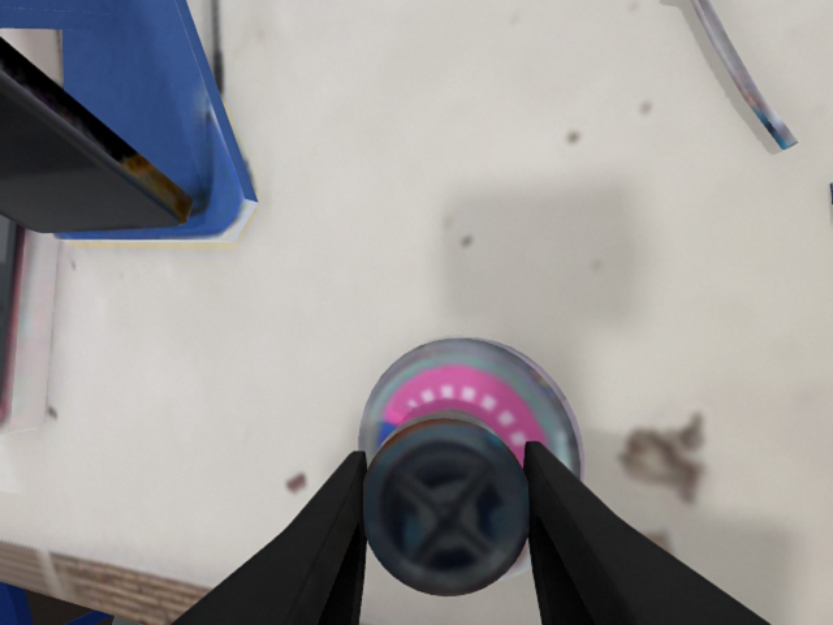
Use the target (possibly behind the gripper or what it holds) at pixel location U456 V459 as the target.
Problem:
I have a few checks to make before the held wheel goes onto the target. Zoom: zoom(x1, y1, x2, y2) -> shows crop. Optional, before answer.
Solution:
zoom(340, 205, 760, 625)
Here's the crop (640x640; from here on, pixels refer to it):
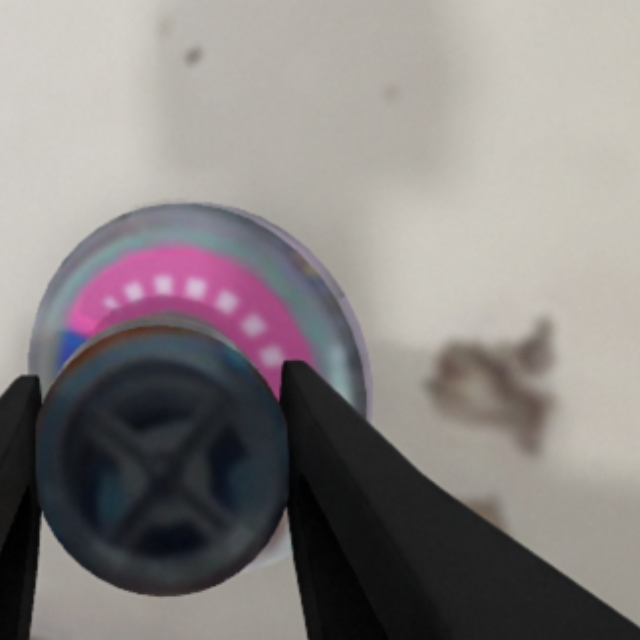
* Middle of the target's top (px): (178, 388)
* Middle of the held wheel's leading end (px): (160, 439)
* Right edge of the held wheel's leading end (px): (284, 443)
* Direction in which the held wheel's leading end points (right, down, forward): [0.04, 0.04, 1.00]
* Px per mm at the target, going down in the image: 6.4
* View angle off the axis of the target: 26.0°
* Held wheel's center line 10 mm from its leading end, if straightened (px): (131, 462)
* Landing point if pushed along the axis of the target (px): (179, 424)

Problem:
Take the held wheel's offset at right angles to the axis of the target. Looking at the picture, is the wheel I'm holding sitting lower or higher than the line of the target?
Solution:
lower

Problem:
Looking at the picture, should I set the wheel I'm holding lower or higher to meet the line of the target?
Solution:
higher

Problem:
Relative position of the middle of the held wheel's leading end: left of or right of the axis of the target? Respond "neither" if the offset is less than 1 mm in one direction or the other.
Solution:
neither

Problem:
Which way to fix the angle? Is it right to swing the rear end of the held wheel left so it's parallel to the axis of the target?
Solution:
Yes

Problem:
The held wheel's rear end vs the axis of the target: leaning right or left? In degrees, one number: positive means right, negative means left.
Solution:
23.6
